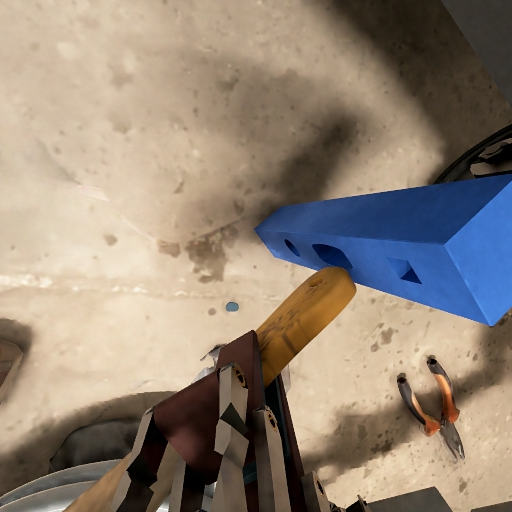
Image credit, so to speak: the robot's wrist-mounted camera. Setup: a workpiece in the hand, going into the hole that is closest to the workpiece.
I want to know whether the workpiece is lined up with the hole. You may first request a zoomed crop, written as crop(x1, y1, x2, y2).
crop(200, 210, 420, 430)
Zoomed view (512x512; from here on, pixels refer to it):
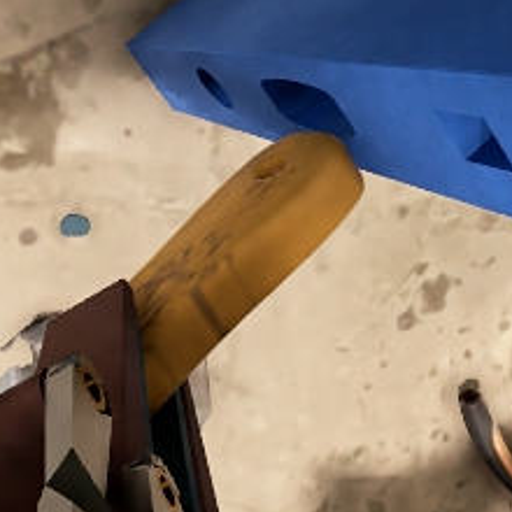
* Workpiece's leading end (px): [326, 153]
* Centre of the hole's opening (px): [304, 106]
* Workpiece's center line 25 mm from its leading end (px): [267, 213]
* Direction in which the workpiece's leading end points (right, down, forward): [0.70, -0.58, 0.42]
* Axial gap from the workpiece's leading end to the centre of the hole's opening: 3 mm
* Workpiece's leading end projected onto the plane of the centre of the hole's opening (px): [334, 146]
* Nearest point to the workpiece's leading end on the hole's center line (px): [296, 113]
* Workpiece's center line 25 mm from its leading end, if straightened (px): [257, 215]

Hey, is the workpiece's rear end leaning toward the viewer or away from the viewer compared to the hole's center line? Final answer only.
Toward

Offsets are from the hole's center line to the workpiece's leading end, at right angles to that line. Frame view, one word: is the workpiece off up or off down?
down

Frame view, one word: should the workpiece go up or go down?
up

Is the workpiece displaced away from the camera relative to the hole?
Yes

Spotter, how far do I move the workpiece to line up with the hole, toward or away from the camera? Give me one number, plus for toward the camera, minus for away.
+4 mm
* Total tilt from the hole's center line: 16 degrees
